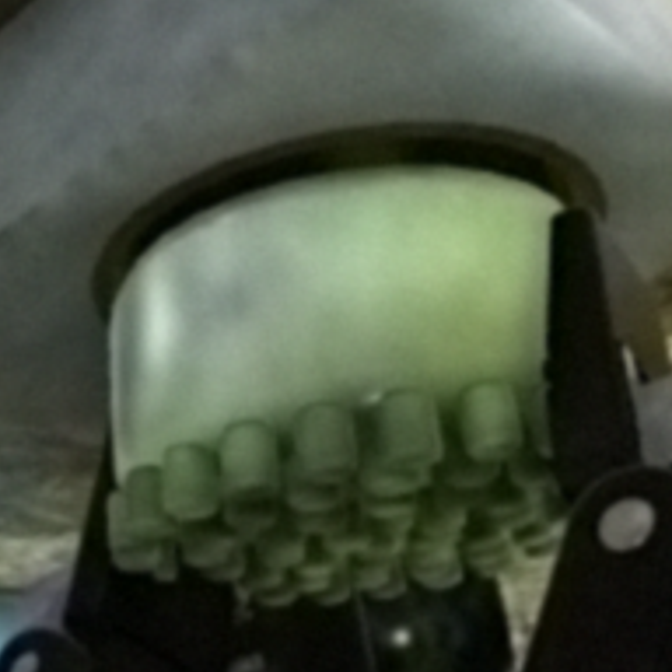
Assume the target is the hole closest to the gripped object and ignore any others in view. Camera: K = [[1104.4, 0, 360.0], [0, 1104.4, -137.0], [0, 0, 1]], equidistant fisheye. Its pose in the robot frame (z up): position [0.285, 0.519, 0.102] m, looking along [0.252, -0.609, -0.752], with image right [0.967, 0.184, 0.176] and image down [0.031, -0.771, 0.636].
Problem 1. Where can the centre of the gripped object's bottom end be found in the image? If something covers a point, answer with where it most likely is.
x=353, y=286
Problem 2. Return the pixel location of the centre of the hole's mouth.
x=355, y=278
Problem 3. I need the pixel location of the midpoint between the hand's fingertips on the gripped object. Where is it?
x=374, y=332
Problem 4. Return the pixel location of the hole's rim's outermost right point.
x=586, y=227
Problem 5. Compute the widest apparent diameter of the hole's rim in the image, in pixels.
477 px
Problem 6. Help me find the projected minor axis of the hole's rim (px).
226 px
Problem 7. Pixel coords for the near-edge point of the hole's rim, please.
x=329, y=146
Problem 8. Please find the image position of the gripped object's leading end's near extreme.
x=328, y=161
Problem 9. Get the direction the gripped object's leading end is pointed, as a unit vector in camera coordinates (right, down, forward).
[-0.15, -0.64, 0.76]
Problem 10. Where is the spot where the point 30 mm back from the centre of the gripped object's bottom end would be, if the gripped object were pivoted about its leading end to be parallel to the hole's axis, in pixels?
x=399, y=506
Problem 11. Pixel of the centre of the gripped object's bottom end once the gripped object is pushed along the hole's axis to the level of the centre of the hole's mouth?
x=350, y=269
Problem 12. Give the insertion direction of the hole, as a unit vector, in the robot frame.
[0.00, 0.00, -1.00]
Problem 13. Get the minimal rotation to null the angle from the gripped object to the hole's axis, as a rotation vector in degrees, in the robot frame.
[0, 2, 0]
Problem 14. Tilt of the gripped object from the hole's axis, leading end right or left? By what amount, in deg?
right, 2°
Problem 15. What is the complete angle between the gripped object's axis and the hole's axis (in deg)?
2°
